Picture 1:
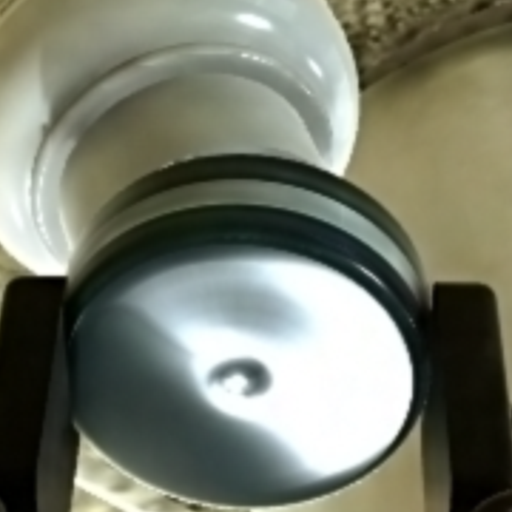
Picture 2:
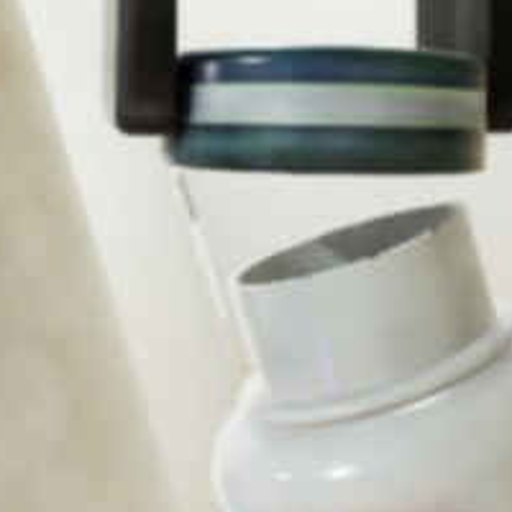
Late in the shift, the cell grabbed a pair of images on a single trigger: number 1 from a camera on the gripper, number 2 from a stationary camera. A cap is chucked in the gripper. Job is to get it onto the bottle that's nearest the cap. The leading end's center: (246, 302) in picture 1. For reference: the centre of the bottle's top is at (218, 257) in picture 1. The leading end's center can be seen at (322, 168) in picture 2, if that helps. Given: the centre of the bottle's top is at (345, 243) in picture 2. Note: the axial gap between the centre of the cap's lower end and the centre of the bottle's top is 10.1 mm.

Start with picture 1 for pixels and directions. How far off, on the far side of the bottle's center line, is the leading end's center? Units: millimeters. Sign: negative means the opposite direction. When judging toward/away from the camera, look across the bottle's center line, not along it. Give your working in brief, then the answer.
Picture 1: leading end at (246, 302), bottle at (218, 257)
Picture 2: leading end at (322, 168), bottle at (345, 243)
Let g be the gap along the axis, d the offset away from picture 1's camera, and s the offset to the right in picture 1
s ≈ 0.9 mm
In picture 1 it looks 5.8 mm out along the axis: 0.68 g + 0.73 d = 5.8
In picture 2 it looks 9.7 mm out along the axis: 0.99 g + 0.13 d - 0.09 s = 9.7
Solving: g = 10.1 mm, d = -1.4 mm
Answer: -1.4
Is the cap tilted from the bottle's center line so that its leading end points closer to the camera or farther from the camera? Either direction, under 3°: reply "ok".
farther
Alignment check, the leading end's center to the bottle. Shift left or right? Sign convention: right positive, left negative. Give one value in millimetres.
-0.9
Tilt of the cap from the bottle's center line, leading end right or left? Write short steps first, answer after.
Leading end at (246, 302)
10 mm back along its center line: (241, 361)
If it were straight, that would be at (272, 363)
The difference has a component of 28.0 px left
At about 9.37 px/mm, that's 28.0 / 9.37 = 3.0 mm
Its rear end leans asin(3.0 / 10) = 17° that way, so its leading end points right
Answer: right
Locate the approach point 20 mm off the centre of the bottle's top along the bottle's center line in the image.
(268, 374)
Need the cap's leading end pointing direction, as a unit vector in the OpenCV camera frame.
[0.07, -0.65, 0.75]
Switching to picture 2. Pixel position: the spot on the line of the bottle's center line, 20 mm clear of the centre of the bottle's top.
(296, 92)
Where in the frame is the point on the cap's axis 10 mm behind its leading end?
(324, 87)
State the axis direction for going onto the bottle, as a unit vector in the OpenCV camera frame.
[0.31, 0.95, -0.05]
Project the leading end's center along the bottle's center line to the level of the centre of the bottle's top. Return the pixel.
(347, 245)
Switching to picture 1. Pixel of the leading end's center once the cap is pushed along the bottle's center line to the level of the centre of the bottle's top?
(221, 245)
